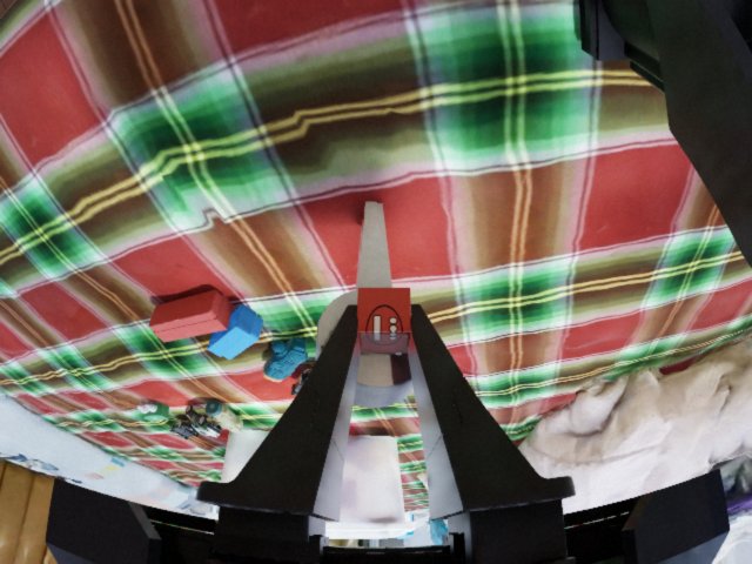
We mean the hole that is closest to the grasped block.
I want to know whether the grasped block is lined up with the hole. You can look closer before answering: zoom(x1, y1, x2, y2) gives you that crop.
zoom(330, 270, 450, 390)
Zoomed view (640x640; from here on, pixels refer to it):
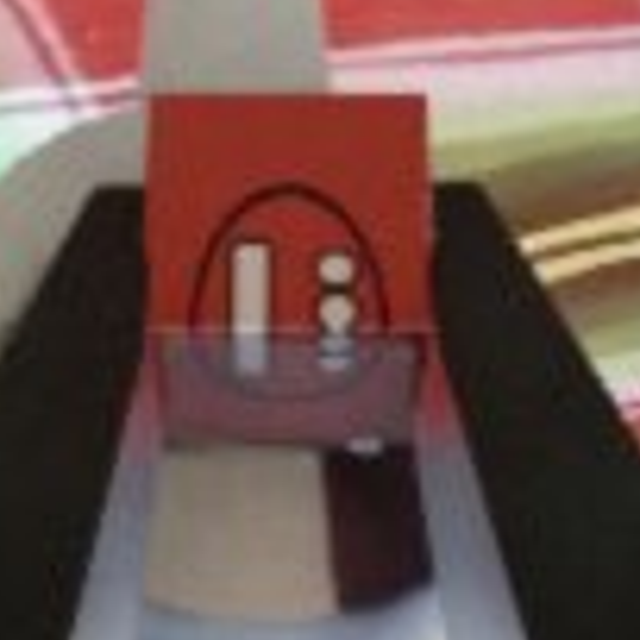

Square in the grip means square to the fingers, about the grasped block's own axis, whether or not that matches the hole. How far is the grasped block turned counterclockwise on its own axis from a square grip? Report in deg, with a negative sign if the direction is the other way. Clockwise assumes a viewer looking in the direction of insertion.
-1

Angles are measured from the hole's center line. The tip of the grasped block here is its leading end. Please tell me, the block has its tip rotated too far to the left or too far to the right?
Too far to the right.

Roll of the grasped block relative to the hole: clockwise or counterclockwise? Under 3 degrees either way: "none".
none

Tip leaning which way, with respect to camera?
Away from the camera.

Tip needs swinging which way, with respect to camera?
Toward the camera.

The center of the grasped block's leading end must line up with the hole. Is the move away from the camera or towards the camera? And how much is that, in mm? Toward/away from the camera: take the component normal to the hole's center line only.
away, 1.9 mm

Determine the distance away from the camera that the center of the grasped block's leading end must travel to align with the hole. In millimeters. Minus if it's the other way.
1.9

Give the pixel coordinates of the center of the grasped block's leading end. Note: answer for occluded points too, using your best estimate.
(285, 330)

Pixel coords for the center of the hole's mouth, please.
(249, 337)

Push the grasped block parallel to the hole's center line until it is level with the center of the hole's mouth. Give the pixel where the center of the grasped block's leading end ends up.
(274, 368)
